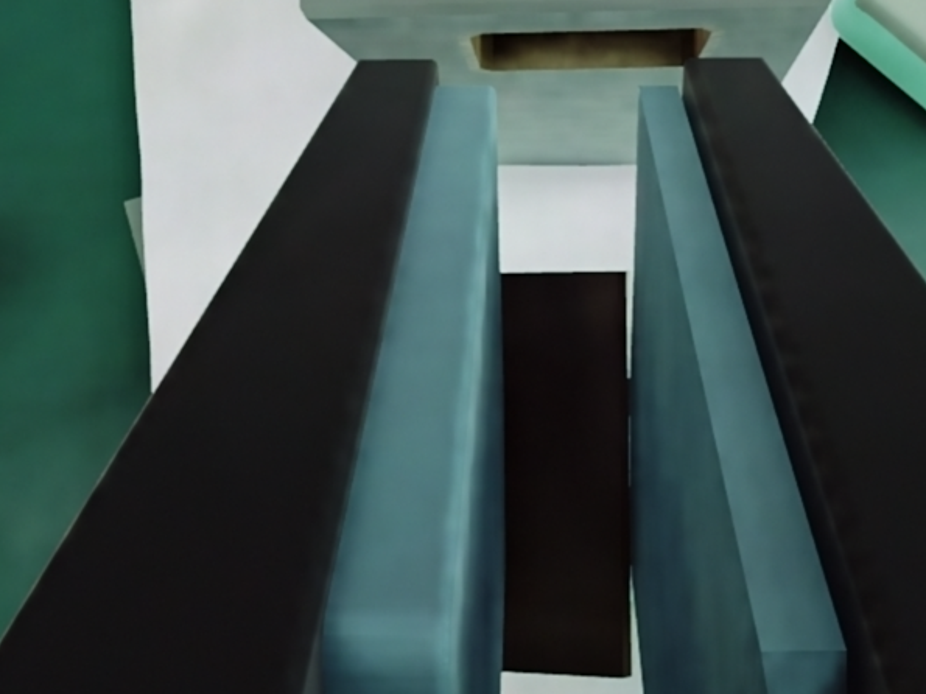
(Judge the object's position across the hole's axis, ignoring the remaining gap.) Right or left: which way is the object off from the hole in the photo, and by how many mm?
Left, 2.0 mm
